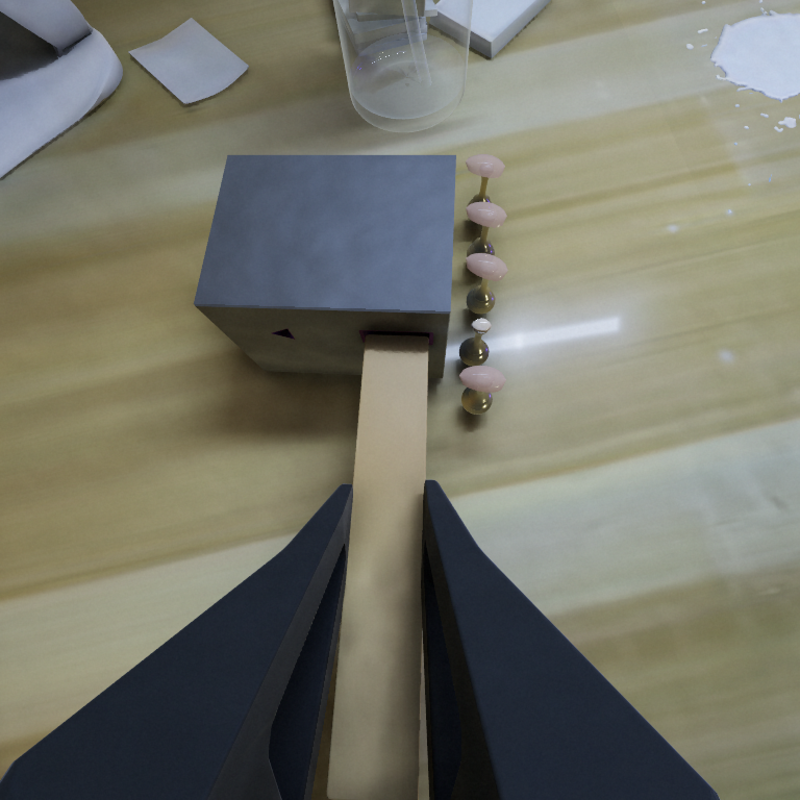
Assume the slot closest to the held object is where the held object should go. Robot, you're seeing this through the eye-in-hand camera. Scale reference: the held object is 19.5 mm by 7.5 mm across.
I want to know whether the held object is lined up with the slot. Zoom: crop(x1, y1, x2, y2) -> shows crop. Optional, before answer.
crop(250, 270, 560, 580)
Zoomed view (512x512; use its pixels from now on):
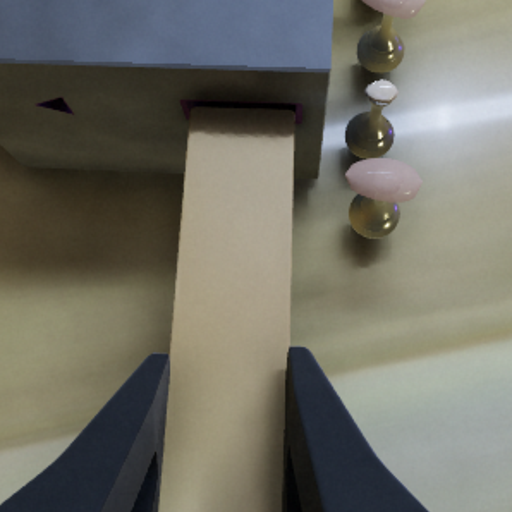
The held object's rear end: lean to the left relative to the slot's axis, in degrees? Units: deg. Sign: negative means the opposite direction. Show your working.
Leading end at x=242, y=116
50 mm back along its center line: x=228, y=385
If it were straight, that would be at x=222, y=387
The difference has a component of 5.5 px to the right
At about 5.99 px/mm, that's 5.5 / 5.99 = 0.9 mm
Its rear end leans asin(0.9 / 50) = 1° that way, so its leading end points to the left
Final answer: -1
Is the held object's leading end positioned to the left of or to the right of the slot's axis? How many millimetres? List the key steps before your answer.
Leading end at x=242, y=116, slot at x=242, y=112
Gap along the axis ≈ 1.1 mm
Pushed straight in, it lands at x=243, y=111
Its miss has a component of 1.0 px to the right
Scale that way ≈ 5.24 px/mm
Offset = 1.0 / 5.24 = 0.2 mm
Final answer: right, 0.2 mm
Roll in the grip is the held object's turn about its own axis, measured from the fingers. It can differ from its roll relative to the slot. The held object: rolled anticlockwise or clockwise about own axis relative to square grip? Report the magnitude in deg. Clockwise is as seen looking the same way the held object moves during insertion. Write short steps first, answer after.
Across its leading end, its midline runs from x=191, y=115 to x=294, y=118
Square in the fingers, that would run from x=191, y=114 to x=294, y=119
So it's rolled about 2° anticlockwise
Final answer: anticlockwise, 2°
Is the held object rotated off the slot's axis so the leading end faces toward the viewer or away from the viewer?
away
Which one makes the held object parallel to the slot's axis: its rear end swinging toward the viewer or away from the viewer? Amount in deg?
away, 5°
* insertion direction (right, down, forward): [0.07, -0.96, 0.28]
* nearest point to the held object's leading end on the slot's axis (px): x=241, y=117
